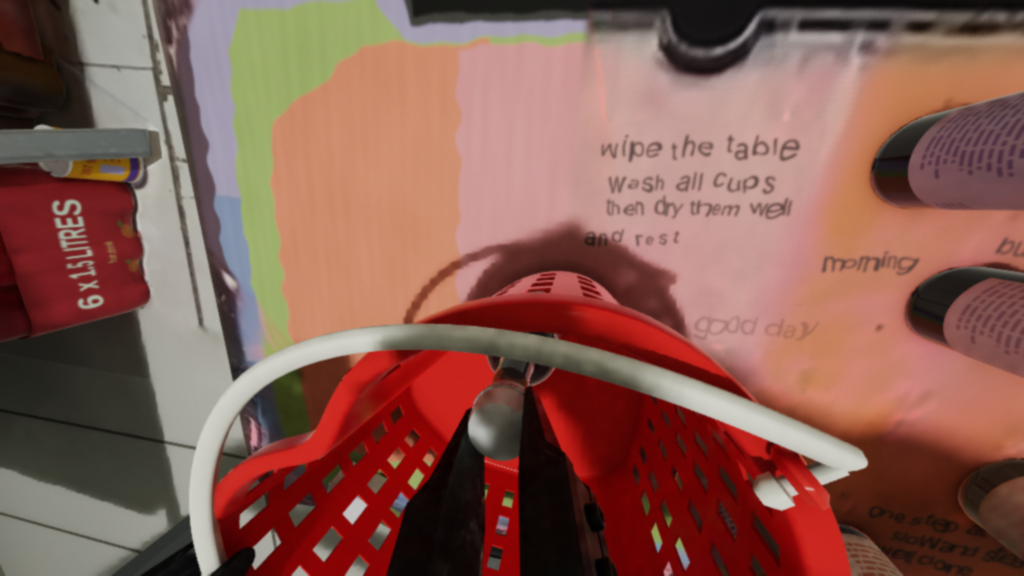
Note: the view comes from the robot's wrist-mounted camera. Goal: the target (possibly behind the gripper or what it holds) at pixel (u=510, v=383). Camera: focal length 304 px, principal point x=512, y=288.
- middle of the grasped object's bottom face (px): x=507, y=406
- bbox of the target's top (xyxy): [492, 367, 528, 399]
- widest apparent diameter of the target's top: 37 px
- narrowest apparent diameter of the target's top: 31 px
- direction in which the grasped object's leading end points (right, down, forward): [0.17, -0.17, 0.97]
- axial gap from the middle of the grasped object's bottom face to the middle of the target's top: 10.9 mm
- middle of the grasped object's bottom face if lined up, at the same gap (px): x=504, y=400
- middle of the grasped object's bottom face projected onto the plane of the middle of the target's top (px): x=512, y=389
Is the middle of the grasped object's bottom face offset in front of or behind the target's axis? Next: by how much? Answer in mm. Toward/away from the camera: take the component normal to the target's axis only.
behind, 2.2 mm
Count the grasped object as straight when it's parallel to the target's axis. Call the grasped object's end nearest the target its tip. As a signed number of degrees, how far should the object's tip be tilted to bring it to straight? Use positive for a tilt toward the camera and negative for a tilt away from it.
+5°
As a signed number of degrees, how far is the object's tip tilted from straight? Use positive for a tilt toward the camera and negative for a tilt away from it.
-5°
